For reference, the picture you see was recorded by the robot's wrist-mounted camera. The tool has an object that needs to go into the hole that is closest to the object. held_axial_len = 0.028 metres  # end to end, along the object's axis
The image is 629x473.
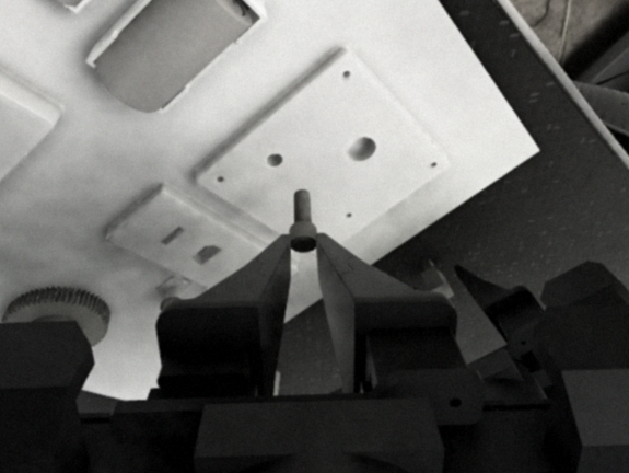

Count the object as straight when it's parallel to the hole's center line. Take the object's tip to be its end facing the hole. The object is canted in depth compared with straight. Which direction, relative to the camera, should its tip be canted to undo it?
Away from the camera

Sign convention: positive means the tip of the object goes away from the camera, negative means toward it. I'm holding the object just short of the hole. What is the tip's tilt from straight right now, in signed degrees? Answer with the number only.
-3

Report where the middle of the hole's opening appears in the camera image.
(274, 160)

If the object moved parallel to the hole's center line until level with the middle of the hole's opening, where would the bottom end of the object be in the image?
(292, 159)

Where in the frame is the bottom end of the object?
(301, 194)

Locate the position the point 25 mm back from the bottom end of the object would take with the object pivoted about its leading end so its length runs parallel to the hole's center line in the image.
(311, 235)

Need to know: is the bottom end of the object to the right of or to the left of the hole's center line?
Right

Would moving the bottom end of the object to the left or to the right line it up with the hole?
Left

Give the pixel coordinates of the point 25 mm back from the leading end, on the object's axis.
(303, 238)

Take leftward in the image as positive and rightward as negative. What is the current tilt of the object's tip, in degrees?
-9°

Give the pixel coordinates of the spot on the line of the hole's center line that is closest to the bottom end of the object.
(281, 196)

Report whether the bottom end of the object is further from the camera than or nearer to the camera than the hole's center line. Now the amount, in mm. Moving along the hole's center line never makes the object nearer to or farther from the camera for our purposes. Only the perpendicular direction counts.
Further, 2 mm

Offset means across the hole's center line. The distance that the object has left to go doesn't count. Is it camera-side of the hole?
No.
